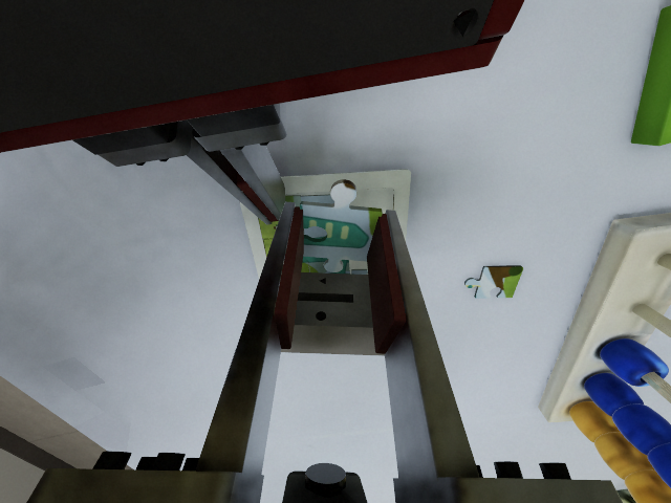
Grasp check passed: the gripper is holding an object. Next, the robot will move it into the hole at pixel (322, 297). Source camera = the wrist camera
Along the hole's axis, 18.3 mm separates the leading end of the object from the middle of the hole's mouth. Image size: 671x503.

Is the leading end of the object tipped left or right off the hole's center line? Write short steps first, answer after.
Leading end at x=332, y=270
30 mm back along its center line: x=339, y=224
If it were straight, that would be at x=335, y=217
The difference has a component of 4.1 px right
At about 2.67 px/mm, that's 4.1 / 2.67 = 1.5 mm
Its rear end leans asin(1.5 / 30) = 3° that way, so its leading end points left
So: left

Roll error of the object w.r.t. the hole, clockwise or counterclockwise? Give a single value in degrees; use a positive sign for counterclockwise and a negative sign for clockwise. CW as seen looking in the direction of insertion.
-1

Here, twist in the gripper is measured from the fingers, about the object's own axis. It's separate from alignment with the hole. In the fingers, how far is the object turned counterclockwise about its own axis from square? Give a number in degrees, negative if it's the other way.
-1

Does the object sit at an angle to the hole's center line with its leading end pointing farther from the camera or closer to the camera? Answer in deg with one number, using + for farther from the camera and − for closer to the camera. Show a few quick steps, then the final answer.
If it were straight, the object would be seen about 42° from end-on
It's seen about 35° from end-on
Its rear end leans 42 - 35 = 7° closer to the camera, so its leading end points farther from the camera
So: 7
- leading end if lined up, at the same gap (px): x=322, y=273
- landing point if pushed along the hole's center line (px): x=332, y=294
